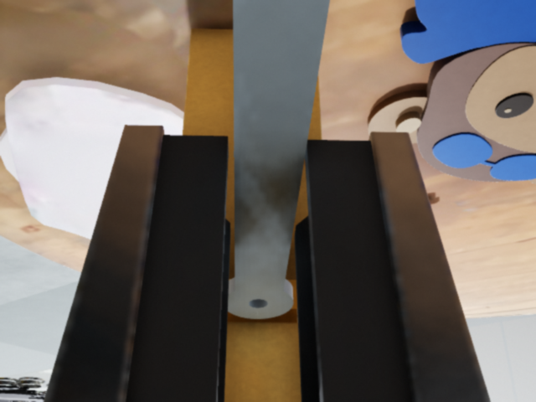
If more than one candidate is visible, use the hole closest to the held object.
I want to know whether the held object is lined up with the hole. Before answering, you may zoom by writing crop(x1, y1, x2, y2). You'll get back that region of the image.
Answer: crop(70, 122, 350, 402)
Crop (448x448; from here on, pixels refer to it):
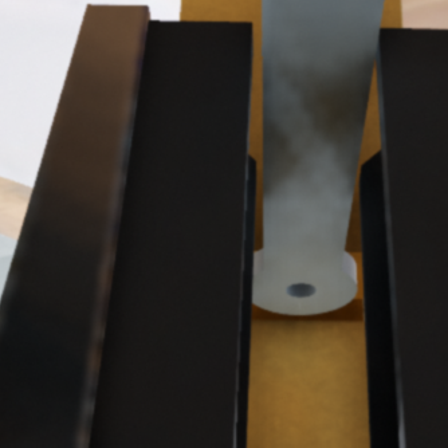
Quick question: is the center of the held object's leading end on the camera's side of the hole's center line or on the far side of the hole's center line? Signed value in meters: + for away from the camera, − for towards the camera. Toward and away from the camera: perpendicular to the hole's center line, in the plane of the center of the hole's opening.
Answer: -0.003
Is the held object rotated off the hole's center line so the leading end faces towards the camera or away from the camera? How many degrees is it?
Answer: 8 deg towards
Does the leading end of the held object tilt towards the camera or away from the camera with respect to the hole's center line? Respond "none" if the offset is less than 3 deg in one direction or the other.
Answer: towards
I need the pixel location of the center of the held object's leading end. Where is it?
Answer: (298, 304)
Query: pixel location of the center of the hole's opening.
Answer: (299, 285)
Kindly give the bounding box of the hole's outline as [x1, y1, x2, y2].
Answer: [220, 250, 376, 321]
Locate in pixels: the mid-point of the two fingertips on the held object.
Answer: (311, 129)
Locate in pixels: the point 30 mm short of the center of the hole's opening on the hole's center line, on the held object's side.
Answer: (307, 168)
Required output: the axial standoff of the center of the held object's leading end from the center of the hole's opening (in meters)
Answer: 0.002
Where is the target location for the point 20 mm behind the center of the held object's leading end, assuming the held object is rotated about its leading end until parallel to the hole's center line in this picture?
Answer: (303, 235)
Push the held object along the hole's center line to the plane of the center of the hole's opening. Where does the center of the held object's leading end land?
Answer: (298, 310)
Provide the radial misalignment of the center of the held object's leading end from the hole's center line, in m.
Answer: 0.003
